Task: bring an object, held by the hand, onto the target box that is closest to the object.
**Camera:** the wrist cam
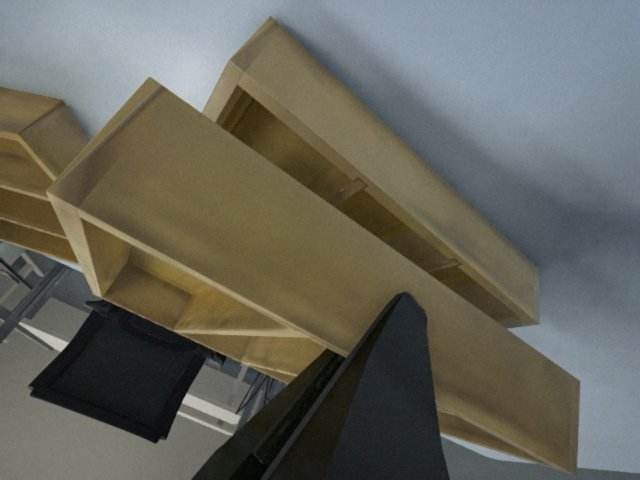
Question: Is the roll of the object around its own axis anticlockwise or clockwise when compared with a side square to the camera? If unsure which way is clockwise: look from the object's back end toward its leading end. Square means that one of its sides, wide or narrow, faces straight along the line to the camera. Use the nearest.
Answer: clockwise
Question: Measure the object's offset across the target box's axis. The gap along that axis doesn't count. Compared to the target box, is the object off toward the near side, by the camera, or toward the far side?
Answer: Toward the near side, 20.7 mm.
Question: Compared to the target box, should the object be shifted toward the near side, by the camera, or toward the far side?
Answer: Toward the far side, 20.7 mm.
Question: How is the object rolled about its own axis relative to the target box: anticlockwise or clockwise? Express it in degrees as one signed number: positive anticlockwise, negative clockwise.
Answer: 1.2
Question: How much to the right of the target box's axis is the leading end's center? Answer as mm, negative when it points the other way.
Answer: 2.1
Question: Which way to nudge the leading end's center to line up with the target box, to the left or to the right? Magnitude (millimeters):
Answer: left, 2.1 mm
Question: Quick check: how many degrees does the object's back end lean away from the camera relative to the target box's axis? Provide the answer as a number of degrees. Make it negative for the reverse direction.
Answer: 8.0
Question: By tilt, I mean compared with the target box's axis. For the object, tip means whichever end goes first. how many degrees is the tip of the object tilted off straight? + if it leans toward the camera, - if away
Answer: +8.0°
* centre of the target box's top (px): [287, 280]
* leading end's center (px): [282, 298]
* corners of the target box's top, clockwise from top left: [228, 58], [541, 325], [307, 353], [129, 252]
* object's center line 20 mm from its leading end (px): [270, 326]
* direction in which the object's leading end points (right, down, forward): [0.36, -0.83, 0.43]
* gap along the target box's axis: 23.1 mm
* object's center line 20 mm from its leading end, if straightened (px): [270, 325]
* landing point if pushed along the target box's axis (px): [295, 269]
